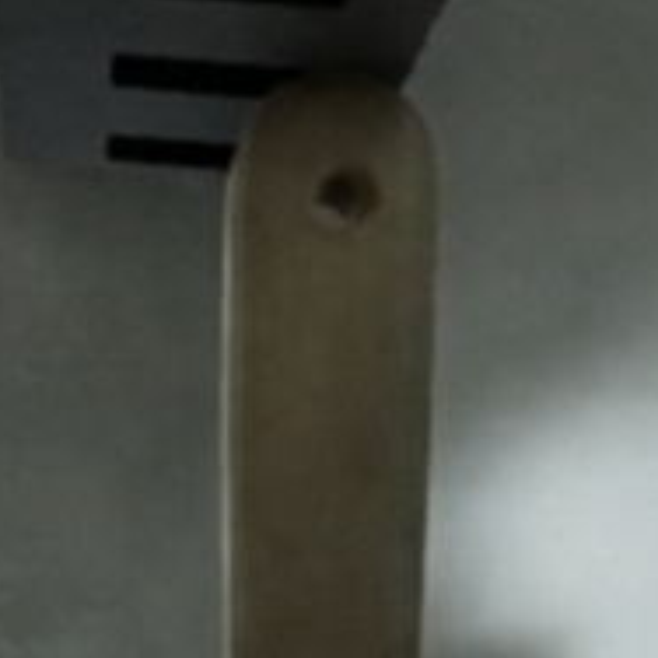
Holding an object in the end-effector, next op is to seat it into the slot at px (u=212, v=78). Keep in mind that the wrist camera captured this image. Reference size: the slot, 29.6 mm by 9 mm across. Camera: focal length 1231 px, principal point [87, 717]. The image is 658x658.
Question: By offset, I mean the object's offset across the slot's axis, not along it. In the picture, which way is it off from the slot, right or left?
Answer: right
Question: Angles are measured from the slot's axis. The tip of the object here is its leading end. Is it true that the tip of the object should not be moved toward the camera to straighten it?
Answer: No
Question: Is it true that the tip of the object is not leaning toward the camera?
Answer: Yes
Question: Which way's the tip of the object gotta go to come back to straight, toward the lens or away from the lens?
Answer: Toward
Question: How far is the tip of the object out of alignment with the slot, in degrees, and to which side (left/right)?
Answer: 3 degrees, left
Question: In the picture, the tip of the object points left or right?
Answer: left
